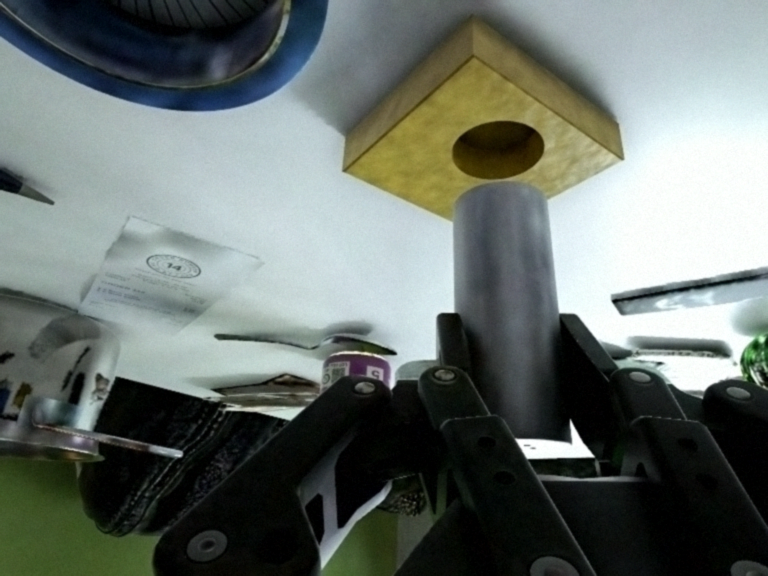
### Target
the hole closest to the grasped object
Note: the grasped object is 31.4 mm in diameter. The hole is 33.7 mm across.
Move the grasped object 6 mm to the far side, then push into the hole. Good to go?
Yes. It's already straight, so go ahead.
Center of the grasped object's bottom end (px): (499, 208)
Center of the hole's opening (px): (497, 152)
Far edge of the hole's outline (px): (498, 179)
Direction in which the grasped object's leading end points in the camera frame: [0.04, -0.91, 0.41]
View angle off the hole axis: 52 degrees
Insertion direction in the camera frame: [0.05, -0.91, 0.41]
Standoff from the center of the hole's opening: 28 mm
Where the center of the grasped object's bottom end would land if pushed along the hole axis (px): (496, 141)
